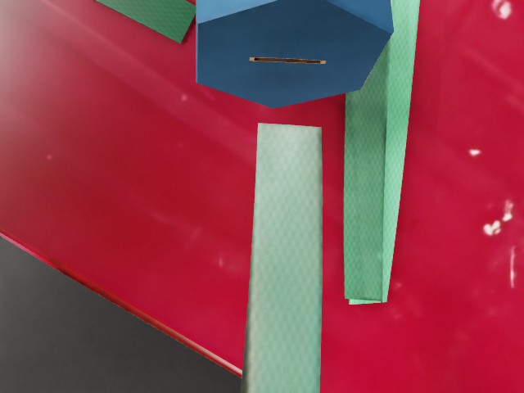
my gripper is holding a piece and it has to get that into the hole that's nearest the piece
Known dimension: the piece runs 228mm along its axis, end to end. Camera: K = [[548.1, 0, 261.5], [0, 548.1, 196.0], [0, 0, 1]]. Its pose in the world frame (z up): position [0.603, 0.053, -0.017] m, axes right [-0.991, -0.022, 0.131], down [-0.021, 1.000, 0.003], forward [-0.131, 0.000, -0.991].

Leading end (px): [290, 123]
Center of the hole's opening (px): [287, 60]
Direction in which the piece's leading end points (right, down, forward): [0.08, -0.91, 0.41]
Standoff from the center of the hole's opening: 17.1 mm
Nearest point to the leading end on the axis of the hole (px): [290, 120]
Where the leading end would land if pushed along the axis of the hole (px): [287, 64]
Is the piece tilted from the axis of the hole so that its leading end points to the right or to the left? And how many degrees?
Right, 5°
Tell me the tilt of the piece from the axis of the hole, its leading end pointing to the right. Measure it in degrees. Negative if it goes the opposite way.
+5
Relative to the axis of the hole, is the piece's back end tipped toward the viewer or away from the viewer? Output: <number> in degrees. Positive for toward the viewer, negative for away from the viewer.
+6
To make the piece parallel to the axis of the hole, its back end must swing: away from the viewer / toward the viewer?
Away
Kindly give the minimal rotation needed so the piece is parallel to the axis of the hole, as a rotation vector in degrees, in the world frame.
[-5, -2, 6]
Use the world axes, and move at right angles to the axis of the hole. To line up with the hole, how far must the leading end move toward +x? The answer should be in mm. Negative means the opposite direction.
+0.2
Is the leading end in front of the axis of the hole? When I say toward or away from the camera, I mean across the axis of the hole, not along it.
No
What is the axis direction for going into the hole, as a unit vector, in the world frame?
[0.00, -0.95, -0.32]
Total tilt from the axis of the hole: 8°
